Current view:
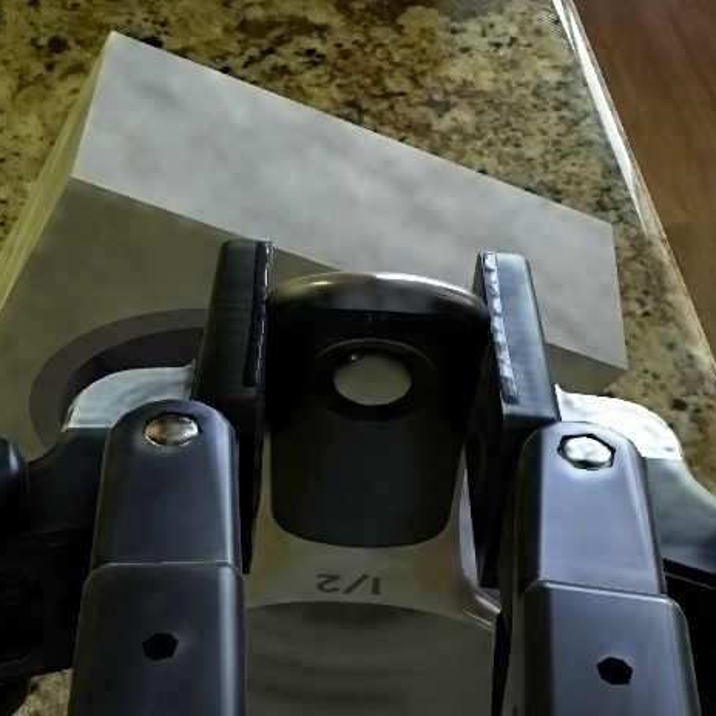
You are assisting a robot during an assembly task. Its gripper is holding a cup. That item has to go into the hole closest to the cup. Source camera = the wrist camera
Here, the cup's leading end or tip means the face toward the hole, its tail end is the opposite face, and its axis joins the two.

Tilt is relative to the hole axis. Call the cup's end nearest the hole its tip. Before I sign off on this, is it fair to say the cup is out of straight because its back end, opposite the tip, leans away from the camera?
No
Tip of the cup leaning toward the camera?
No
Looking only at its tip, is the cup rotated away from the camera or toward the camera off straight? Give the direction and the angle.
Away from the camera, 5.4°
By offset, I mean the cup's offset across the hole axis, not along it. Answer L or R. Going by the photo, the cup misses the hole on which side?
R
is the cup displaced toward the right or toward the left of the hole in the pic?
toward the right
